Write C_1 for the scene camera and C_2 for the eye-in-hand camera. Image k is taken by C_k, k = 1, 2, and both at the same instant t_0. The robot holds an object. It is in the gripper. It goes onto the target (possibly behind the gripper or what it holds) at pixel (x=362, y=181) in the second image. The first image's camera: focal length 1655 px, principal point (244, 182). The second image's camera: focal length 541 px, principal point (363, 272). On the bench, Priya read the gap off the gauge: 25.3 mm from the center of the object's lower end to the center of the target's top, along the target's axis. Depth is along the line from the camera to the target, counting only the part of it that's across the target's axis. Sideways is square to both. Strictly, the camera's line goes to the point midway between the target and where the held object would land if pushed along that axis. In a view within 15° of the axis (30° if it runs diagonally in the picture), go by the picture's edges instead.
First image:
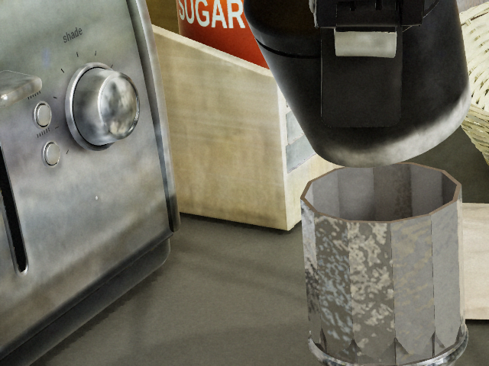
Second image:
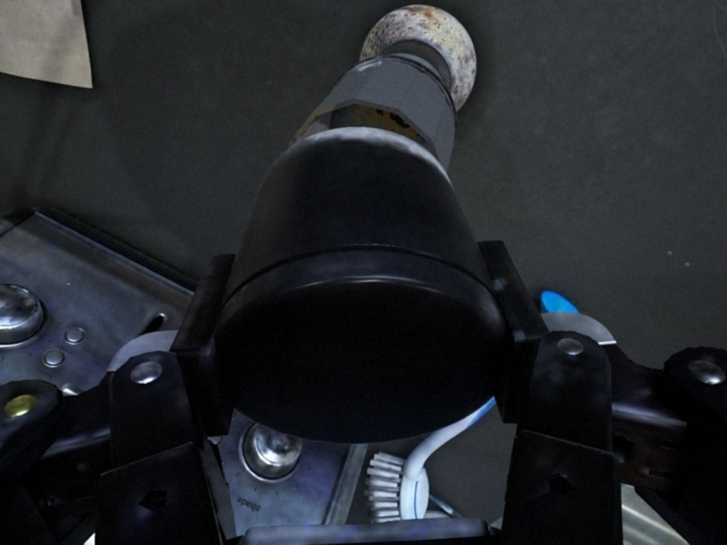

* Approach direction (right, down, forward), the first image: [0.07, 0.92, 0.38]
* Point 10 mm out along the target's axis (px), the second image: (355, 195)
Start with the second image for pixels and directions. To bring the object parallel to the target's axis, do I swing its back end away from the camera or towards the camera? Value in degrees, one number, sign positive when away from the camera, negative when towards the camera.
-7
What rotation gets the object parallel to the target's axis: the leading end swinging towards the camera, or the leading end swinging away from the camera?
Away
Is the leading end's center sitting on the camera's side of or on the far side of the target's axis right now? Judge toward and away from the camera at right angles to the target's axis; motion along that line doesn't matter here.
Camera's side
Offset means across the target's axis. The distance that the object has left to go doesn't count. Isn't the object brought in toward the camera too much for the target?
Yes
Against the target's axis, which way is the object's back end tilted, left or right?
Right
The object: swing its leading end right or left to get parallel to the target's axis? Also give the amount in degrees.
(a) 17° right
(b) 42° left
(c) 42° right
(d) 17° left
a
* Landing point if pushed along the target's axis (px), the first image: (393, 195)
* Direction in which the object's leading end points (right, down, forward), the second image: [-0.02, -0.74, 0.68]
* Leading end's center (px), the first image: (390, 117)
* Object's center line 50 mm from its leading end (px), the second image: (358, 374)
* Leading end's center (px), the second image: (356, 208)
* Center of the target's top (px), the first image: (380, 190)
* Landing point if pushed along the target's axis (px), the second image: (374, 170)
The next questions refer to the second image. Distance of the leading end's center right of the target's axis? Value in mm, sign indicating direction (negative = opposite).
+1.8
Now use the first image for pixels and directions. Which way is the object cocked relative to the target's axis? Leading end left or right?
Right
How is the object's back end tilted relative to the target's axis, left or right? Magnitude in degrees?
Left, 13°
